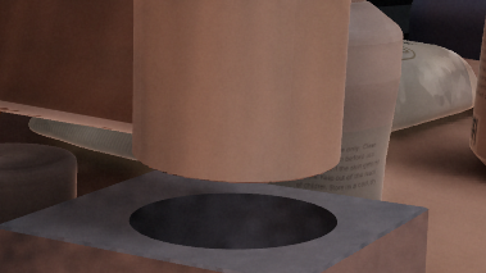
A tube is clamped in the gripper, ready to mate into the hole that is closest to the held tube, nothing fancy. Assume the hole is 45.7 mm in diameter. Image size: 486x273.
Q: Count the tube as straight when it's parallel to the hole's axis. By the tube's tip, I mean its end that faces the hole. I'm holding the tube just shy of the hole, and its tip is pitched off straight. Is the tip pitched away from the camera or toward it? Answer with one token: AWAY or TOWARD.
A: AWAY

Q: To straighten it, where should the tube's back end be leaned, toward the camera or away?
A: It should be leaned away from the camera.

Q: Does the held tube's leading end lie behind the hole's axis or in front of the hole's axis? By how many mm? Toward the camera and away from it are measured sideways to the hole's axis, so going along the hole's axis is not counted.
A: 1 mm in front

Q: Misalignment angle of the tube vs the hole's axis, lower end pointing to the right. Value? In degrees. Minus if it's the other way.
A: -2

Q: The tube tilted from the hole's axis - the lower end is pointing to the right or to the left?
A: Left
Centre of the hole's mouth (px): (232,218)
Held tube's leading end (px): (236,153)
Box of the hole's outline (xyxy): [129, 193, 337, 249]
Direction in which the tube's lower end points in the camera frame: [-0.03, 0.95, 0.33]
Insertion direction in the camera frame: [0.00, 0.96, 0.28]
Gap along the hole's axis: 15 mm
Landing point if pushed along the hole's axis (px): (235,219)
